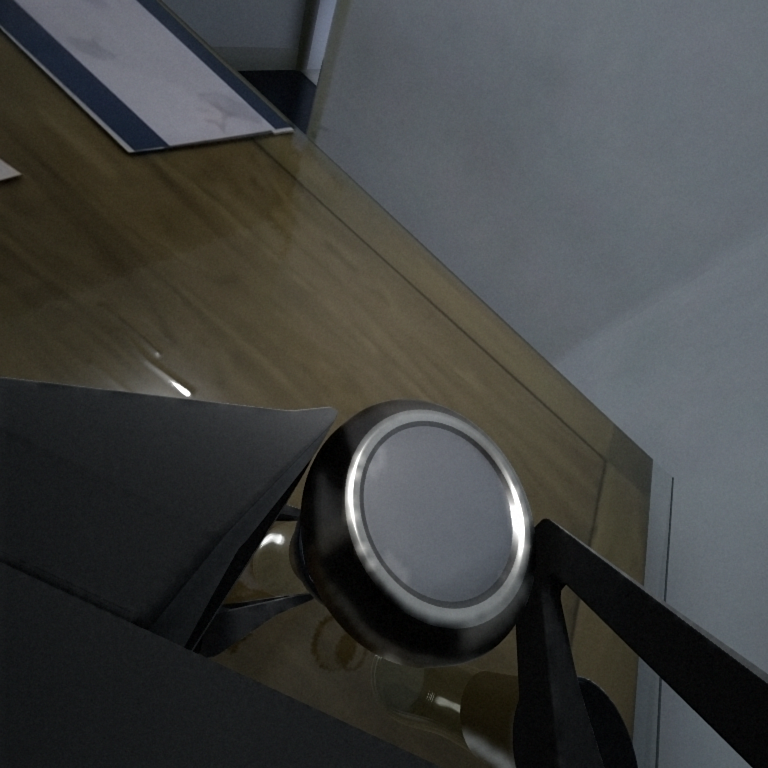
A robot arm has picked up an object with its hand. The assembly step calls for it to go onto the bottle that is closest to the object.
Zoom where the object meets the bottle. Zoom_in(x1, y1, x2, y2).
zoom_in(180, 298, 650, 768)
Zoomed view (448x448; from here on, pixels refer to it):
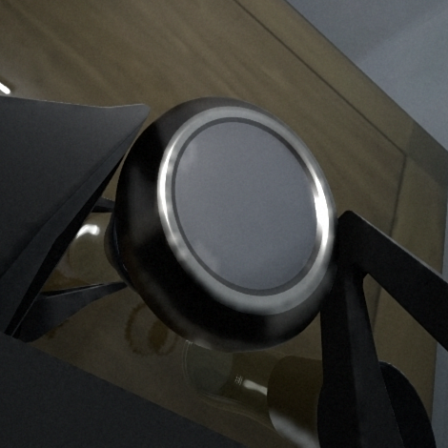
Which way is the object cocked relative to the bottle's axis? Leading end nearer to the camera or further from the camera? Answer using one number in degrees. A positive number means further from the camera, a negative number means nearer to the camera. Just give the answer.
+1
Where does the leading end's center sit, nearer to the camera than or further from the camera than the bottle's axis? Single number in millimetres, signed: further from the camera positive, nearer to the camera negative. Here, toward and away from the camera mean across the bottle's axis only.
-12
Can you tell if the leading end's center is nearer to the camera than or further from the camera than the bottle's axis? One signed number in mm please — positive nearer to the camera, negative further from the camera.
+12
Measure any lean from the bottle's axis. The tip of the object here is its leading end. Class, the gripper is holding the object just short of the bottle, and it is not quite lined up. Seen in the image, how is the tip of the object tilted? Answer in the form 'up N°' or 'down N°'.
down 4°
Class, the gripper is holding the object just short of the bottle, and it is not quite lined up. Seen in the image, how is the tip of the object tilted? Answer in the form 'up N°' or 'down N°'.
down 4°
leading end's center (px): (229, 205)
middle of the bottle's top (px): (175, 227)
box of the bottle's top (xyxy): [113, 166, 228, 301]
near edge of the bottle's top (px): (112, 246)
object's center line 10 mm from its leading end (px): (246, 196)
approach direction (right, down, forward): [-0.41, 0.46, 0.79]
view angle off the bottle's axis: 22°
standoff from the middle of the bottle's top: 73 mm
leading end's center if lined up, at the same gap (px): (264, 202)
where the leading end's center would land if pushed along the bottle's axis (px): (150, 230)
